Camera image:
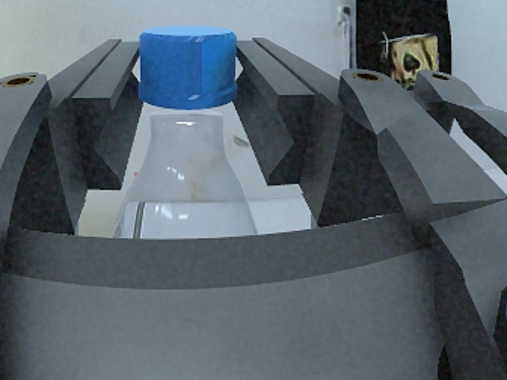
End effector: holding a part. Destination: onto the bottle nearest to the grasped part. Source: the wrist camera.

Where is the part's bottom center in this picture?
[187, 92]

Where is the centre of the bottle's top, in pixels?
[186, 115]

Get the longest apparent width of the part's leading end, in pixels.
99

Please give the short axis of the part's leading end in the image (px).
31

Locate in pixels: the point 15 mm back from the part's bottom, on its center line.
[187, 48]

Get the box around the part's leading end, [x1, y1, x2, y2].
[138, 79, 237, 110]

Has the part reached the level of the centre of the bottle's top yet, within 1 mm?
No

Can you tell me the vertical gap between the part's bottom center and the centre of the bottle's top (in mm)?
8.6

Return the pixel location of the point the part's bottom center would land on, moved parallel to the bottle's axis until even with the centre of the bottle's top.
[187, 118]

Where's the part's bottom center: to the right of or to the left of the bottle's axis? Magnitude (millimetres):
0.5 mm right

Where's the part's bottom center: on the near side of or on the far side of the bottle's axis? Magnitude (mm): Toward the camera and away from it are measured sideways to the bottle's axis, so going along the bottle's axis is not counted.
Hard to tell from this view: somewhere between 11.0 mm to the near side and 0.0 mm. A closer look or another angle would help.

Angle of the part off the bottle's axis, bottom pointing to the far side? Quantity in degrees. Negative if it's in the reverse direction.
9.8

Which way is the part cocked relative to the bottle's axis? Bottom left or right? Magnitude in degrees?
0.1° right

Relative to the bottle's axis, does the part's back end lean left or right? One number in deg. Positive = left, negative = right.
0.1
